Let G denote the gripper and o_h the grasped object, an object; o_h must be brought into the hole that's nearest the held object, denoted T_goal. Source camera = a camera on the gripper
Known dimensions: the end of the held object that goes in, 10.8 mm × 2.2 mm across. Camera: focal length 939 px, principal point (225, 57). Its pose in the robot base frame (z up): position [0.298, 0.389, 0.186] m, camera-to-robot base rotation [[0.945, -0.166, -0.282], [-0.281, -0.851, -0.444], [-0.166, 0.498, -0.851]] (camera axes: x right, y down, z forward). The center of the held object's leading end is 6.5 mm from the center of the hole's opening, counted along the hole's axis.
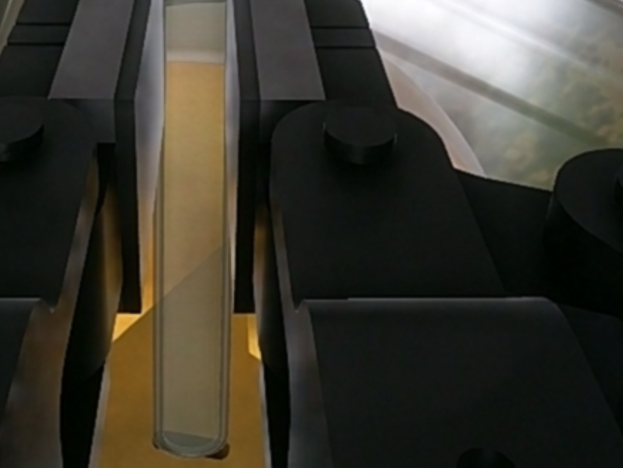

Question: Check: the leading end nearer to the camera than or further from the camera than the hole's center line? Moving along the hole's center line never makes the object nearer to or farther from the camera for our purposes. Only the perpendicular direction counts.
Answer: nearer
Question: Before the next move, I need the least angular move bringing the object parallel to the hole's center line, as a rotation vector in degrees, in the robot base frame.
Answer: [4, -1, -1]
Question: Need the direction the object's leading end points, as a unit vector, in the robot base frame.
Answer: [-0.30, -0.95, 0.07]
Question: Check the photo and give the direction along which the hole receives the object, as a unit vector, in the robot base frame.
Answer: [-0.32, -0.95, 0.00]
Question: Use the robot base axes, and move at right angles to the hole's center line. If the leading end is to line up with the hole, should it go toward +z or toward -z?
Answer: -z
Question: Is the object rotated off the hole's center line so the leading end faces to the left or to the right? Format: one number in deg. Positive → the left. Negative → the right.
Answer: 0
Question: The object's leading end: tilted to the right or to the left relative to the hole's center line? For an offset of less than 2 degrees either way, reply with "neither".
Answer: neither
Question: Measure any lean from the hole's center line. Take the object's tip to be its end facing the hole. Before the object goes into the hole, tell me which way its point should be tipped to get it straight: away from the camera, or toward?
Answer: Away
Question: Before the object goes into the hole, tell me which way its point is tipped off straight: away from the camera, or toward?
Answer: Toward
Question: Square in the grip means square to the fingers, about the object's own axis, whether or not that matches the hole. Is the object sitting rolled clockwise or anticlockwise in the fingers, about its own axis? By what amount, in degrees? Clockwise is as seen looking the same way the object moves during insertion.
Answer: 2 degrees anticlockwise
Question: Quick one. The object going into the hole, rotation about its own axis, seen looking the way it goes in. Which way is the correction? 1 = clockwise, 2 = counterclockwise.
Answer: 1
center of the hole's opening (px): (190, 444)
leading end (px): (190, 456)
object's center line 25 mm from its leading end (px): (192, 325)
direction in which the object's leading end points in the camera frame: [-0.02, 0.89, 0.45]
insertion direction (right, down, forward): [-0.03, 0.86, 0.51]
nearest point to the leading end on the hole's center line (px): (191, 416)
